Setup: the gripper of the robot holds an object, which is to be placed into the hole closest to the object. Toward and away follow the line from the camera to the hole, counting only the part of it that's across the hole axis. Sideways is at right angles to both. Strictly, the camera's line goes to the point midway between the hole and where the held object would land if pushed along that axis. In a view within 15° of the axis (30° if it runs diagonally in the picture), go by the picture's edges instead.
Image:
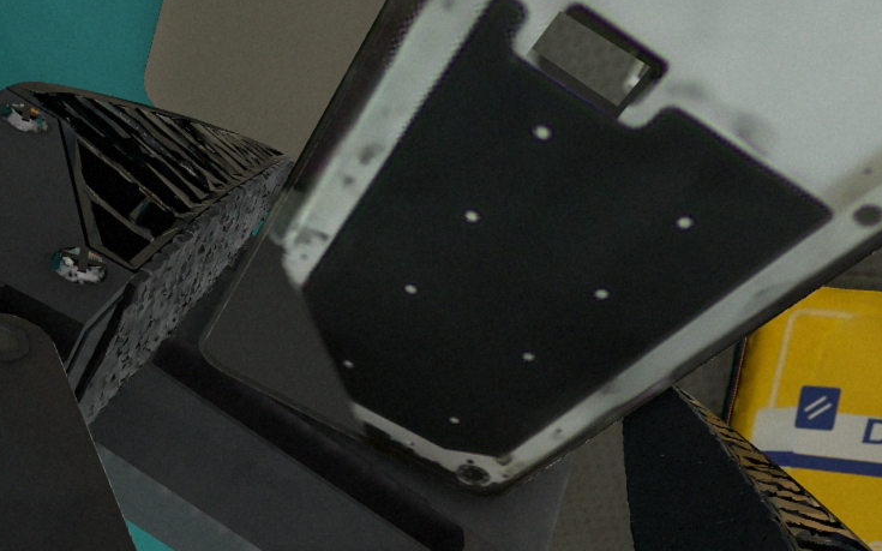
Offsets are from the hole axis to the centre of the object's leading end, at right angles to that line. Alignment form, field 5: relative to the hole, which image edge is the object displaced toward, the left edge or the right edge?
Right edge

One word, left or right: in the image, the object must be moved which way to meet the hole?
left

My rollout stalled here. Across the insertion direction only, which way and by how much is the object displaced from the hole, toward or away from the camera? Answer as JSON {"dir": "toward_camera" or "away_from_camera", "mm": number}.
{"dir": "away_from_camera", "mm": 9}

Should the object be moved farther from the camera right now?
No

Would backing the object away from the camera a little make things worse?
Yes

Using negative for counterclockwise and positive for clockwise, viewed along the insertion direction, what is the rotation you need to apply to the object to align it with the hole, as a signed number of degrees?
+9°
